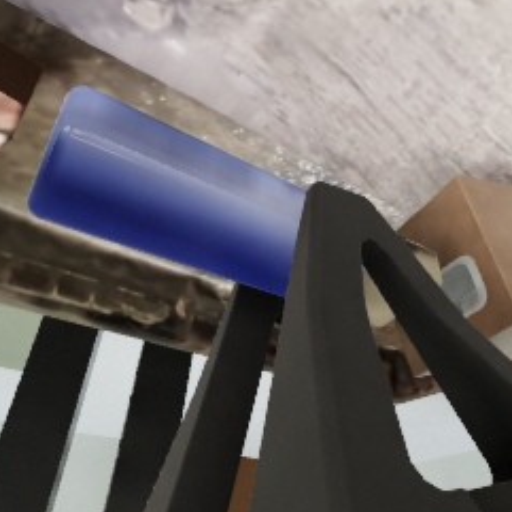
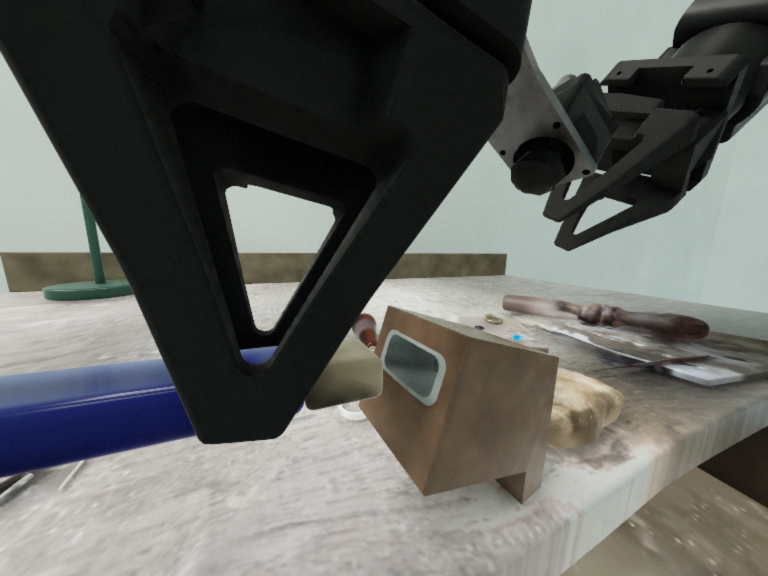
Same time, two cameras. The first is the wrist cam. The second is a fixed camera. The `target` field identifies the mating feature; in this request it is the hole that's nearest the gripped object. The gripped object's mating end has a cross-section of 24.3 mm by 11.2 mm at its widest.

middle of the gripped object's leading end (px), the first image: [408, 291]
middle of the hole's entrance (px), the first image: [439, 302]
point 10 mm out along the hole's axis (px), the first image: [412, 303]
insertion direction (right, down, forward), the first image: [0.79, -0.01, 0.62]
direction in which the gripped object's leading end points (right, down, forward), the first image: [0.77, 0.30, 0.57]
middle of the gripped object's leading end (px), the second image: [370, 364]
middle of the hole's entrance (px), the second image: [407, 362]
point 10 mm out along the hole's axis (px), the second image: [381, 359]
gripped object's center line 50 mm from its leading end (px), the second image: [152, 396]
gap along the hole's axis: 11.9 mm
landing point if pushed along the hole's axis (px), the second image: [401, 367]
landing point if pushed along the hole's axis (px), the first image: [441, 290]
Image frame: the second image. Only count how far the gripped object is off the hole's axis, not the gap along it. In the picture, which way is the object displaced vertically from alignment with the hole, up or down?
Down
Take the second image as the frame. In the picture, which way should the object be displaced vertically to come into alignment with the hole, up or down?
Up
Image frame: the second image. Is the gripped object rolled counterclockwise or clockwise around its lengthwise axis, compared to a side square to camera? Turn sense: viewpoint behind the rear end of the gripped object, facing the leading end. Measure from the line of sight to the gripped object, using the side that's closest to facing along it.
clockwise
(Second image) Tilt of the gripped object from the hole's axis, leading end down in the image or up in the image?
up
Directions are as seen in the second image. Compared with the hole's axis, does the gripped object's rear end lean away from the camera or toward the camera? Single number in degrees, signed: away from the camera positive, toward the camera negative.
12.5
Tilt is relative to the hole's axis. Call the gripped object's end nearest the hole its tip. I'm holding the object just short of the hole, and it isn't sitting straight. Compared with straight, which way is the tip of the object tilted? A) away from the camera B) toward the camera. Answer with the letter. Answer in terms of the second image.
B
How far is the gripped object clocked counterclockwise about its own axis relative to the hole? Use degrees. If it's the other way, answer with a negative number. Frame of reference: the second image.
3.7
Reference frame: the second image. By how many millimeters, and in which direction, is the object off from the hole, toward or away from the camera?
2.8 mm away from the camera
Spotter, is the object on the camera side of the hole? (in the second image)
No
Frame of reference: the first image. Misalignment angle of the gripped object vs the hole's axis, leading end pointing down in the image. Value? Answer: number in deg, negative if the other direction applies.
18.2
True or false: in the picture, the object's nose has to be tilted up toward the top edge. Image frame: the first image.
True
